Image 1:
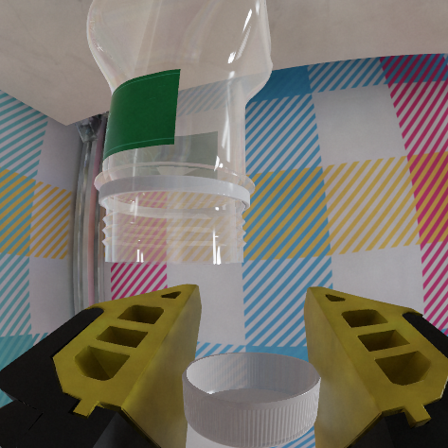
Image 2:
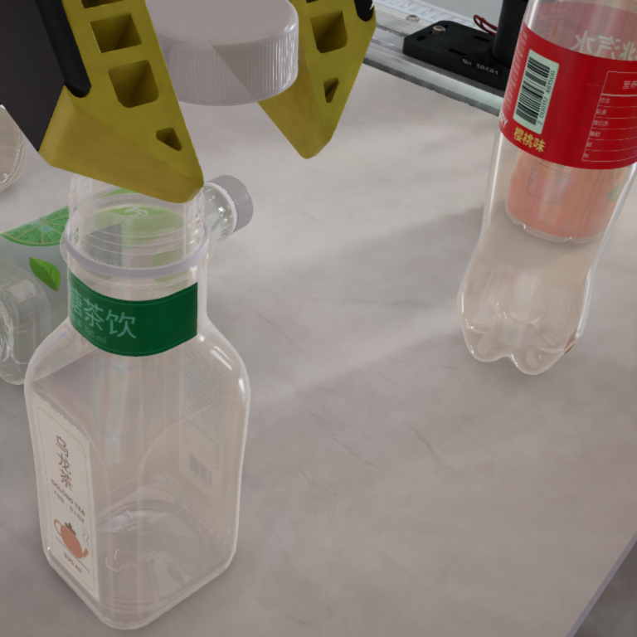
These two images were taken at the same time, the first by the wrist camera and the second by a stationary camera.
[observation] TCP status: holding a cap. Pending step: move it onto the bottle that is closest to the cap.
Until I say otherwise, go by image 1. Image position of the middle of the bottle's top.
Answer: [174, 263]
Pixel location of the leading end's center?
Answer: [251, 372]
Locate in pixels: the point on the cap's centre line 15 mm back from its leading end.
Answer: [250, 412]
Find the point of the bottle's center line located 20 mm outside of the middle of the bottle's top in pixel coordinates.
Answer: [178, 338]
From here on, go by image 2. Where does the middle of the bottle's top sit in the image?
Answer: [137, 184]
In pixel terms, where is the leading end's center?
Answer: [218, 69]
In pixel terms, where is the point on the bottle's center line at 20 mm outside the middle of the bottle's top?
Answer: [136, 117]
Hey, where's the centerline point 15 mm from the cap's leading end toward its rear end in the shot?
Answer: [217, 12]
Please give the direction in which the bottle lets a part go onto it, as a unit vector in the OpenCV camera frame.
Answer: [-0.10, 0.79, 0.60]
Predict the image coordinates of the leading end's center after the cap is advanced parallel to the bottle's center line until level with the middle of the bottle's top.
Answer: [213, 187]
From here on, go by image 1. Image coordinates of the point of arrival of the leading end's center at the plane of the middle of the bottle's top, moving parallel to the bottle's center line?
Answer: [245, 261]
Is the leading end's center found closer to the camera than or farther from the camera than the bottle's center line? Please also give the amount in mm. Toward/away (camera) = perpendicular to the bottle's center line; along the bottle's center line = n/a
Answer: Farther, 8 mm
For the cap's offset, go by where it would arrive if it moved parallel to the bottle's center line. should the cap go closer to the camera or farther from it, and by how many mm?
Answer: closer to the camera, 8 mm
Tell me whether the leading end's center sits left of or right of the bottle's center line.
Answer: Right
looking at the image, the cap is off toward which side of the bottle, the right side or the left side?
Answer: the right side
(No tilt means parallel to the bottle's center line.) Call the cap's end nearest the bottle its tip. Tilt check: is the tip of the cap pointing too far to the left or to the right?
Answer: right
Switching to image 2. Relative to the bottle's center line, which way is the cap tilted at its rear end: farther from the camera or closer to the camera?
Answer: Closer
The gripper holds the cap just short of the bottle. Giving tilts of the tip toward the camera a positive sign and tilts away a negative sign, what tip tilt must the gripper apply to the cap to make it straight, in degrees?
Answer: +2°
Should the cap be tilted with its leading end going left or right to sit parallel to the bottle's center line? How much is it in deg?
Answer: Left, 3°
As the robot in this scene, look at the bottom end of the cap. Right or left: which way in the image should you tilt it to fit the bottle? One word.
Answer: left
